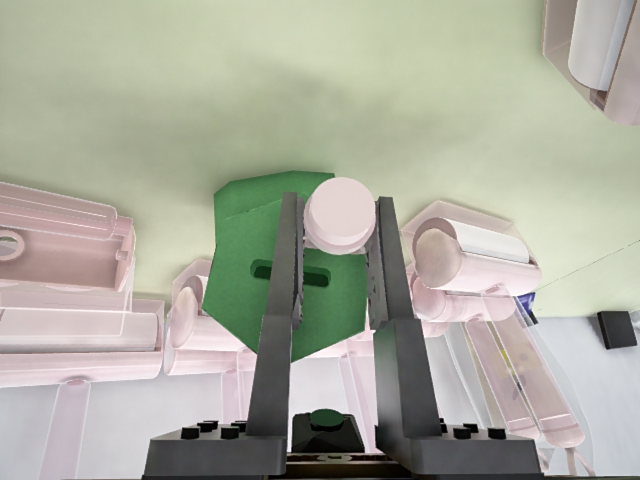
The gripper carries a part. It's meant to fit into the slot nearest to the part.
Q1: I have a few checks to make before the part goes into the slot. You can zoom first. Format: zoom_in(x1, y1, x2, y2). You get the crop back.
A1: zoom_in(250, 90, 500, 340)
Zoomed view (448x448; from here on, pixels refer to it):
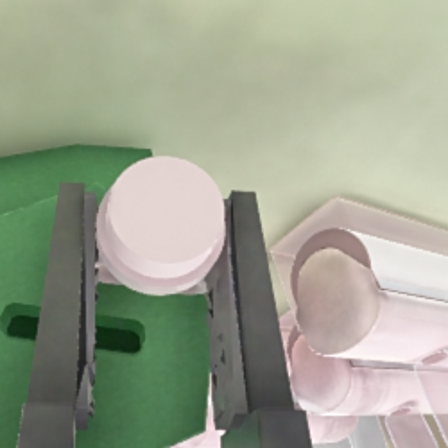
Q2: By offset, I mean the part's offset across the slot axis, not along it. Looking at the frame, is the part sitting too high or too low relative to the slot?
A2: Too high
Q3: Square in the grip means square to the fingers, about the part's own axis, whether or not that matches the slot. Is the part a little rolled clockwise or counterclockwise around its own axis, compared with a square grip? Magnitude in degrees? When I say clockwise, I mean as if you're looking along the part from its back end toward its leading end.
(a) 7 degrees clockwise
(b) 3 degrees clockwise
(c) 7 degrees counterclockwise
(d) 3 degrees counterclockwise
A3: a
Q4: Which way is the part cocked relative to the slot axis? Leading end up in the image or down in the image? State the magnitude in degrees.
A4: 1 degree down
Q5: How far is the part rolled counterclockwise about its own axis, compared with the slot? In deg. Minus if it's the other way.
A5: 0
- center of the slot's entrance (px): (73, 328)
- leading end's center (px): (142, 282)
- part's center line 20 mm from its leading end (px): (152, 250)
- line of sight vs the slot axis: 12 degrees
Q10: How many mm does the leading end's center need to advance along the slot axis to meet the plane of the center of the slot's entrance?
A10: Can't tell exactly from nearly end-on: probably 0 to 14 mm. A side view would help.
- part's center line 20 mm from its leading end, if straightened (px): (151, 252)
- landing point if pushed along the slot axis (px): (138, 293)
